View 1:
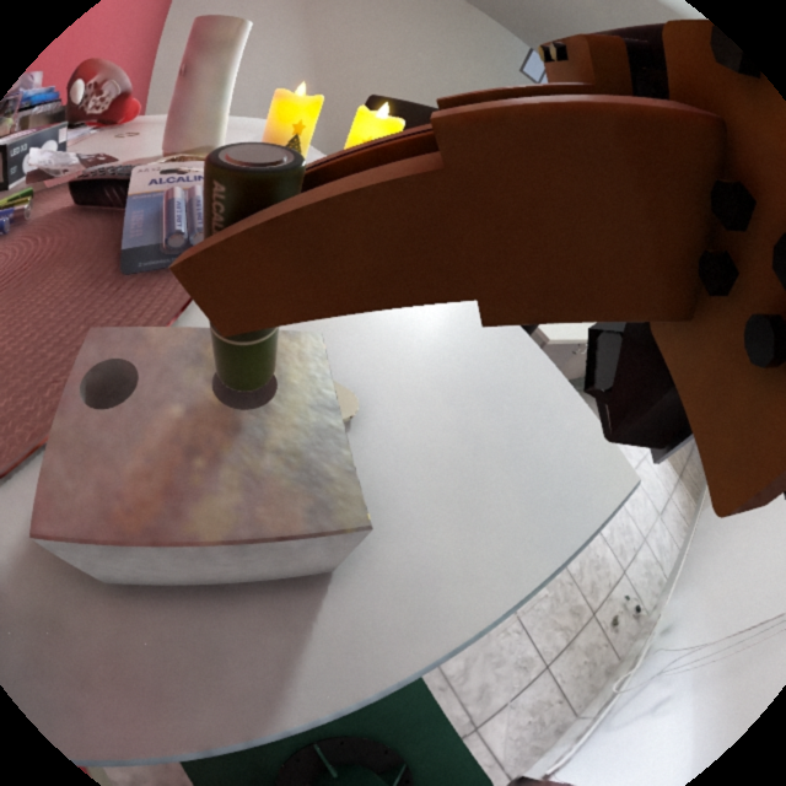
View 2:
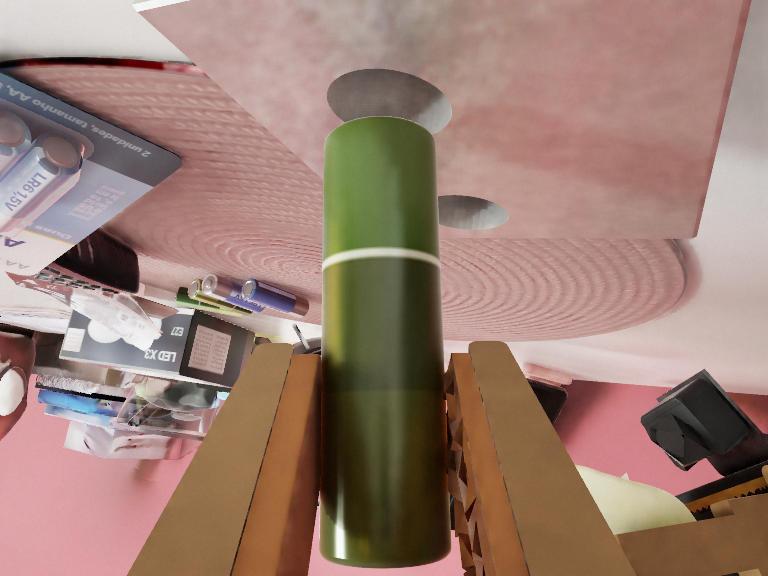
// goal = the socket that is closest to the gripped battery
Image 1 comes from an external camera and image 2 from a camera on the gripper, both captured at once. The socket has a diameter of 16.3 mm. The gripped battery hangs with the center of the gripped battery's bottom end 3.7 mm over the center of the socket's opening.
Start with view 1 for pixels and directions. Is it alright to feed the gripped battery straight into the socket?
No. Swing the gripped battery's rear end 3 degrees to the right and 9 degrees away from the viewer, pivoting on its leading end. Then slide it straight in.
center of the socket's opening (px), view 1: (244, 383)
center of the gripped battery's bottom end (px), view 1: (245, 370)
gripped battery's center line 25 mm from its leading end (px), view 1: (245, 289)
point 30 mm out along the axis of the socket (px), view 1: (254, 272)
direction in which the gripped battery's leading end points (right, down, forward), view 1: [-0.33, 0.53, 0.78]
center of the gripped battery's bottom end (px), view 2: (379, 132)
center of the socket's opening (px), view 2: (389, 107)
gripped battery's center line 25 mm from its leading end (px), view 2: (382, 325)
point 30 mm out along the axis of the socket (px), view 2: (351, 335)
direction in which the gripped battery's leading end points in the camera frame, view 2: [-0.01, -0.97, 0.24]
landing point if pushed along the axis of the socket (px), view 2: (384, 107)
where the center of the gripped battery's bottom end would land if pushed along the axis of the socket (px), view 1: (245, 381)
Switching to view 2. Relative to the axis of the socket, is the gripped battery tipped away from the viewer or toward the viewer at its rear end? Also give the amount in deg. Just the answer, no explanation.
1 degree toward
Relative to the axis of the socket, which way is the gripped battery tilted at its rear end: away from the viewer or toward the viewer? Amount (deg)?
1 degree toward
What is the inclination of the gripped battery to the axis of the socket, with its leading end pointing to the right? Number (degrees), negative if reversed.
-9
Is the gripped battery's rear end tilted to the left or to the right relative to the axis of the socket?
right
